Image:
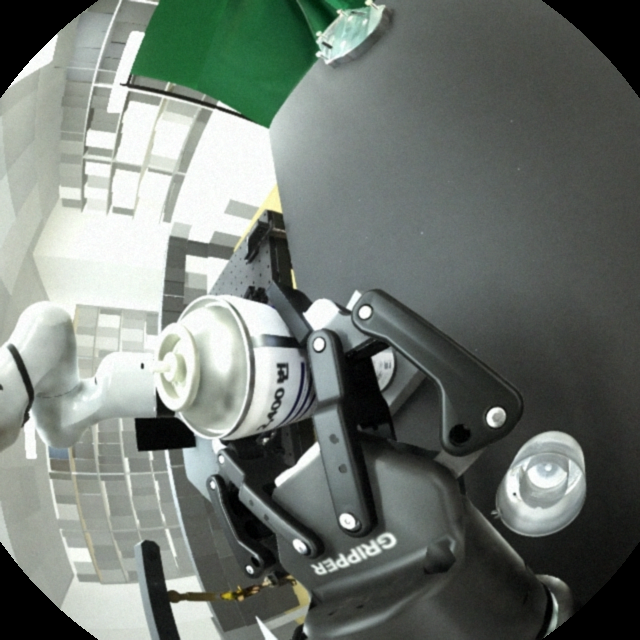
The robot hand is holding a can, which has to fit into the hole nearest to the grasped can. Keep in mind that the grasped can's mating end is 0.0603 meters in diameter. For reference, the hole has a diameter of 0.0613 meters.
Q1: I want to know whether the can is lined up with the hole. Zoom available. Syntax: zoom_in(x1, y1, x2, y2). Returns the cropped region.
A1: zoom_in(80, 170, 460, 550)
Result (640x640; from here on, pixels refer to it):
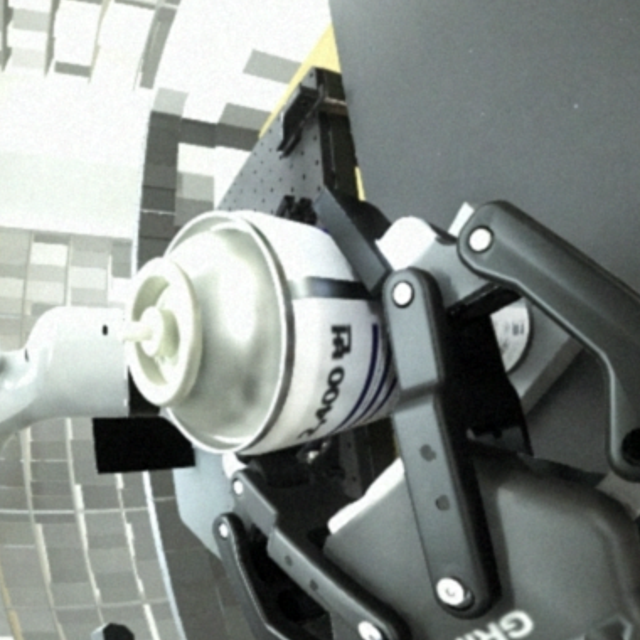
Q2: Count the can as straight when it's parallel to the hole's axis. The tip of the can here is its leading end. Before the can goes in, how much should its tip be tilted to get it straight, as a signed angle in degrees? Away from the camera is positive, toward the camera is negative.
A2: -21°
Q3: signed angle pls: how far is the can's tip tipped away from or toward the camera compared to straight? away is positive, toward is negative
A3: +21°
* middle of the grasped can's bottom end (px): (477, 325)
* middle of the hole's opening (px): (489, 325)
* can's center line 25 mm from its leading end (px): (458, 326)
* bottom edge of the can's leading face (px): (479, 378)
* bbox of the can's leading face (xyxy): [430, 271, 529, 378]
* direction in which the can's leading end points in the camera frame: [0.52, 0.12, 0.85]
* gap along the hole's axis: 10.4 mm
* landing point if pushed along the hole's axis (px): (490, 324)
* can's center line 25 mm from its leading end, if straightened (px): (443, 326)
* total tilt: 21°
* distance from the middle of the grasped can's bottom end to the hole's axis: 0.6 mm
